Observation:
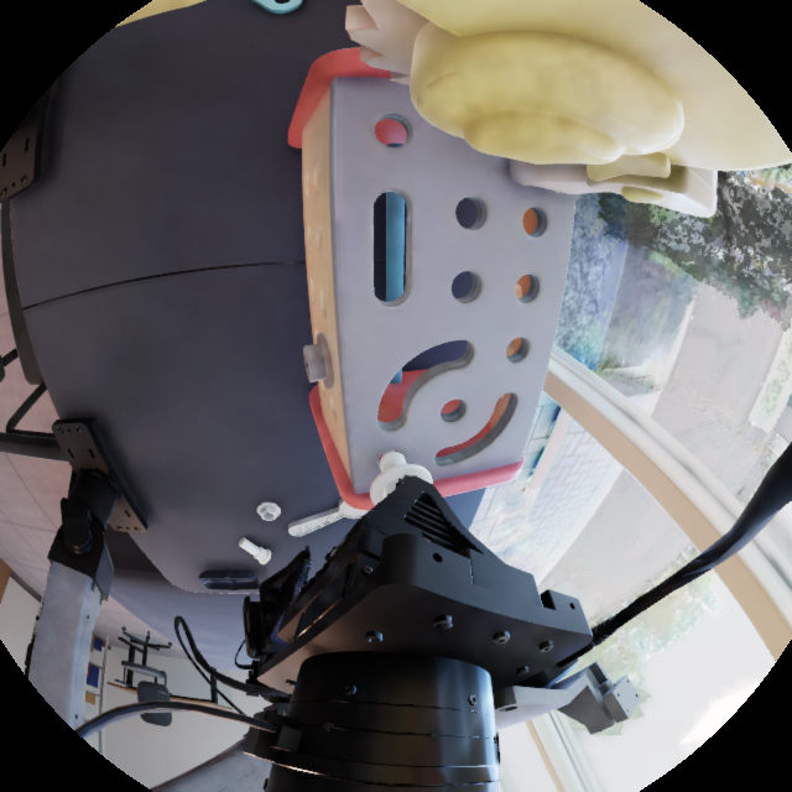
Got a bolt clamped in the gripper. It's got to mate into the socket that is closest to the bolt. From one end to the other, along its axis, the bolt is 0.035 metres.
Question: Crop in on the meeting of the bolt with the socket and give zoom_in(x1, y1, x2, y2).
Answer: zoom_in(330, 390, 460, 520)
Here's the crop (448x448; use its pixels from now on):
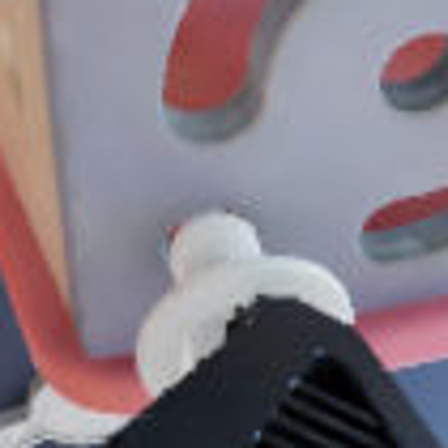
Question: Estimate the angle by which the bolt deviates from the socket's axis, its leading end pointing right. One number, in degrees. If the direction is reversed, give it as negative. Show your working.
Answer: Leading end at [209, 239]
10 mm back along its center line: [223, 279]
If it were straight, that would be at [223, 280]
The difference has a component of 0.0 px left
At about 6.12 px/mm, that's 0.0 / 6.12 = 0.0 mm
Its back end leans asin(0.0 / 10) = 0° that way
=> 0
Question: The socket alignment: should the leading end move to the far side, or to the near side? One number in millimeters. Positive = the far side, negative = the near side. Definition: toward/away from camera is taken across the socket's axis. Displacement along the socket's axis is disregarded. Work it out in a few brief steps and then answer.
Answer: Leading end at [209, 239], socket at [209, 245]
Gap along the axis ≈ 0.6 mm
Pushed straight in, it lands at [208, 237]
Its miss has a component of 7.4 px to the near side
Scale that way ≈ 4.1 px/mm
Offset = 7.4 / 4.1 = 1.8 mm
=> 1.8
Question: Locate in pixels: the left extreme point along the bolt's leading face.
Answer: [171, 253]
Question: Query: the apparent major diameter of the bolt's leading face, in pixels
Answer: 80 px
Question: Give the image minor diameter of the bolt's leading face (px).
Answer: 57 px
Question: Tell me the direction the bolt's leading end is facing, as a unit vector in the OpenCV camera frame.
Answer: [-0.24, -0.51, 0.83]
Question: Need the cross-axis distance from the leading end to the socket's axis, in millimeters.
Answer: 1.8 mm
